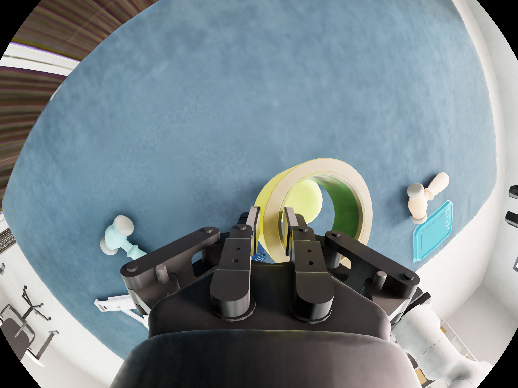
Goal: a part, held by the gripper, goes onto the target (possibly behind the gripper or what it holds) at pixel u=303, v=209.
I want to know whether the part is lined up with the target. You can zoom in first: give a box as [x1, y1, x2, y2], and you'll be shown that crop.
[210, 120, 380, 290]
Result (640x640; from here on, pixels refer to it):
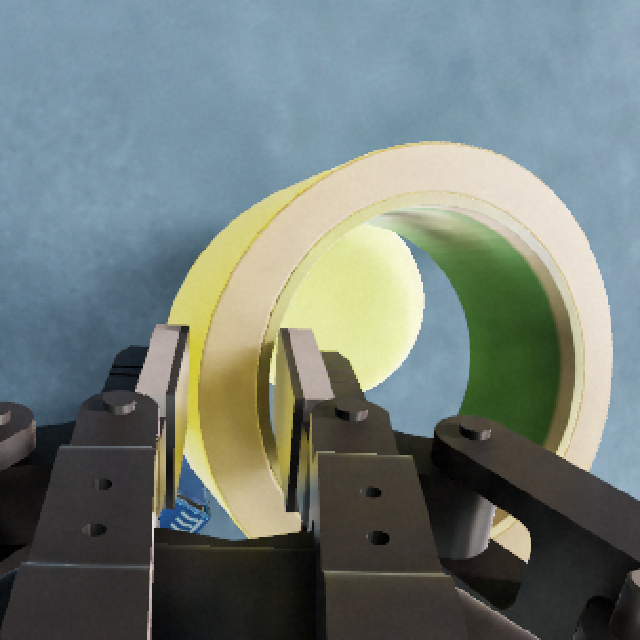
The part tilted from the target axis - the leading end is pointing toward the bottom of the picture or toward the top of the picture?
down
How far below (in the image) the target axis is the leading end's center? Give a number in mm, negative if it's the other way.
0
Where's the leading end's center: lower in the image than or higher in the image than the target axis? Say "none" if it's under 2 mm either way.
none
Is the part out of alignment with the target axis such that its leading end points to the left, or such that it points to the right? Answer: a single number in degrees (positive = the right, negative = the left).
-5.8
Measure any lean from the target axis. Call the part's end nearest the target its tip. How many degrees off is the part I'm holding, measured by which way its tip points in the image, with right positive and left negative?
-5.8°
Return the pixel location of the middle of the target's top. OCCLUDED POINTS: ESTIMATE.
x=352, y=337
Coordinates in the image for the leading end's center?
x=351, y=360
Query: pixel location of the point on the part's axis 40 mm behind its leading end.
x=419, y=376
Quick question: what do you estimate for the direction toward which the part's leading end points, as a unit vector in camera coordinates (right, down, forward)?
[-0.17, 0.01, 0.98]
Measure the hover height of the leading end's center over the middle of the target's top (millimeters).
17 mm
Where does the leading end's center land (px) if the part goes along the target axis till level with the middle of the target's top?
x=335, y=337
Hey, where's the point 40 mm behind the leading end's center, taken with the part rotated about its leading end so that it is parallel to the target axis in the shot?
x=399, y=431
